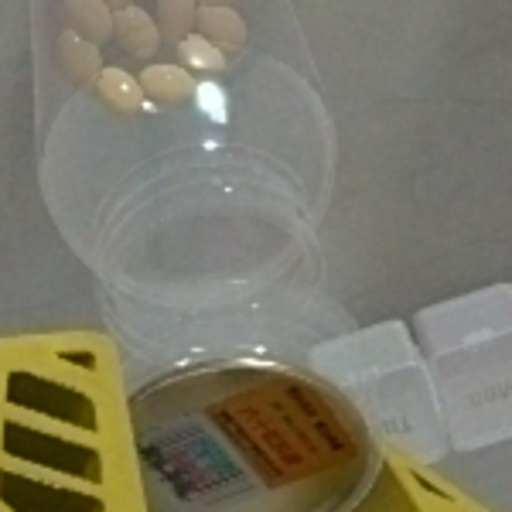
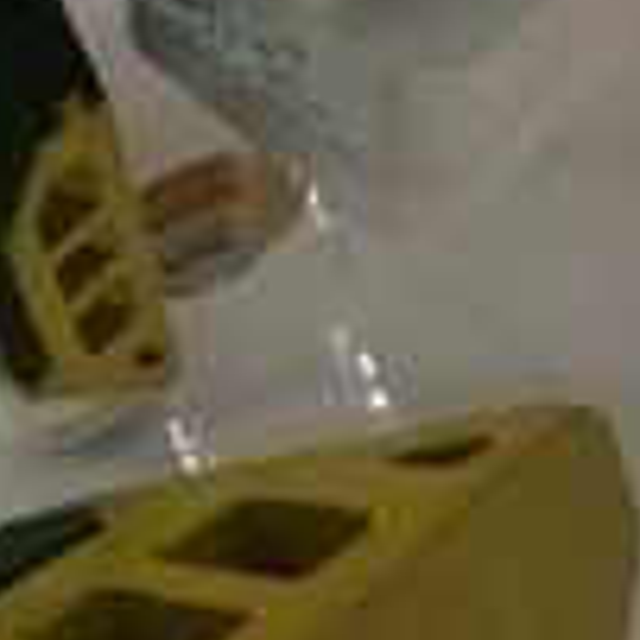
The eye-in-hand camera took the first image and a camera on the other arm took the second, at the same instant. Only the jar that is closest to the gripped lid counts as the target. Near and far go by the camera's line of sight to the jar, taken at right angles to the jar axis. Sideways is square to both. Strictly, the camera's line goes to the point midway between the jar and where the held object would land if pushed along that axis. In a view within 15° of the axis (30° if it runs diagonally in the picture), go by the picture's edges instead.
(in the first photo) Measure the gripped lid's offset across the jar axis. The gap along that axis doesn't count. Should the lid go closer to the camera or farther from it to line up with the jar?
Closer
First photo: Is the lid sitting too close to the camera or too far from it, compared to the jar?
Too far
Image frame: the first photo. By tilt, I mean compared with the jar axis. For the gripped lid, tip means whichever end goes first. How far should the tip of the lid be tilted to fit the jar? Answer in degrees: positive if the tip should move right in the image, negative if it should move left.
-6°
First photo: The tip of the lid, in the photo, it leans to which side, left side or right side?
right
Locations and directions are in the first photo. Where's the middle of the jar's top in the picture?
(215, 294)
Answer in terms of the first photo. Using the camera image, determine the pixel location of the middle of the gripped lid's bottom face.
(231, 377)
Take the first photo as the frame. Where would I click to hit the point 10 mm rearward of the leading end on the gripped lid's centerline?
(234, 431)
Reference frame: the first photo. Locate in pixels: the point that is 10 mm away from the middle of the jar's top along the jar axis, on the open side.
(225, 340)
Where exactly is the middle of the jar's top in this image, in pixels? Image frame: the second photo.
(261, 377)
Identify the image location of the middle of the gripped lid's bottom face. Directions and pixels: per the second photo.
(237, 294)
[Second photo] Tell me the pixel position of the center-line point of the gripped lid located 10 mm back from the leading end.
(213, 243)
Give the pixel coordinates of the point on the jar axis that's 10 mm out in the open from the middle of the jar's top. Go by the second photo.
(240, 326)
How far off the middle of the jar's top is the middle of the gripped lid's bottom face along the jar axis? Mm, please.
15.8 mm
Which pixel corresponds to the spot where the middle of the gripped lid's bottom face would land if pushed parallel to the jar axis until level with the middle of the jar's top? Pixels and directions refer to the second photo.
(270, 376)
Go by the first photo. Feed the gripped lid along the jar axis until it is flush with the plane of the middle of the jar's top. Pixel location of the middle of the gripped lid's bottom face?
(216, 302)
